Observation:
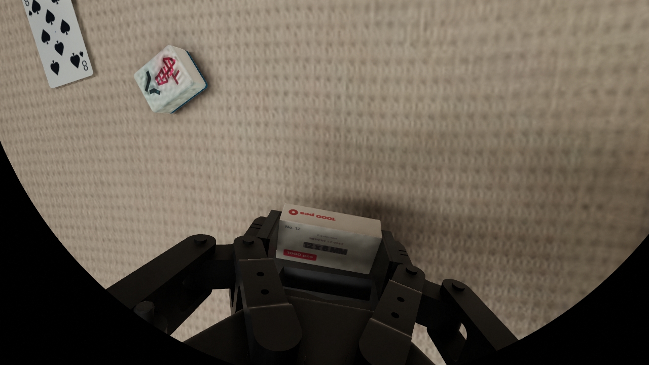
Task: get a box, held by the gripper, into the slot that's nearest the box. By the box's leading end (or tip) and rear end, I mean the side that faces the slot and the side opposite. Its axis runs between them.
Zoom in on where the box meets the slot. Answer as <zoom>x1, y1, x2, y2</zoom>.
<zoom>230, 175, 420, 365</zoom>
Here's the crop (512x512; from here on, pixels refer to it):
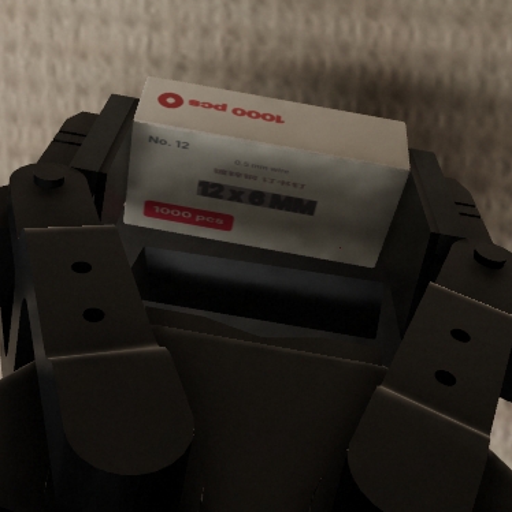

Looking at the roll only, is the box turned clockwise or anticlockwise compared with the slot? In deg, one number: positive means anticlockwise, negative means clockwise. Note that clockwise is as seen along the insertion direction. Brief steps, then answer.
Across its leading end, its midline runs from [130, 198] to [373, 242]
Matched to the slot, that would run from [136, 183] to [372, 259]
So it's rolled about 10° anticlockwise
Answer: 10

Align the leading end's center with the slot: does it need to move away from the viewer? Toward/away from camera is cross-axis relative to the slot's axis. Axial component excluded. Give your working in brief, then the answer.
Leading end at [252, 220], slot at [250, 289]
Gap along the axis ≈ 10.4 mm
Pushed straight in, it lands at [254, 257]
Its miss has a component of 31.6 px away from the viewer
Scale that way ≈ 3.16 px/mm
Offset = 31.6 / 3.16 = 10.0 mm
Answer: No

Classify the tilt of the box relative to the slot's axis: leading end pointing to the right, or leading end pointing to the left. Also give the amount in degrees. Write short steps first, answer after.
Leading end at [252, 220]
20 mm back along its center line: [266, 156]
If it were straight, that would be at [247, 145]
The difference has a component of 18.0 px to the right
At about 4.73 px/mm, that's 18.0 / 4.73 = 3.8 mm
Its rear end leans asin(3.8 / 20) = 11° that way, so its leading end points to the left
Answer: 11° left

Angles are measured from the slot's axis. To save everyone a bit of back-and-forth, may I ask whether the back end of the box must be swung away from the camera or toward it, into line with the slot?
Away

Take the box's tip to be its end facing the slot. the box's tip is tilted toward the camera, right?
no
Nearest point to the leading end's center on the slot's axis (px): [247, 251]
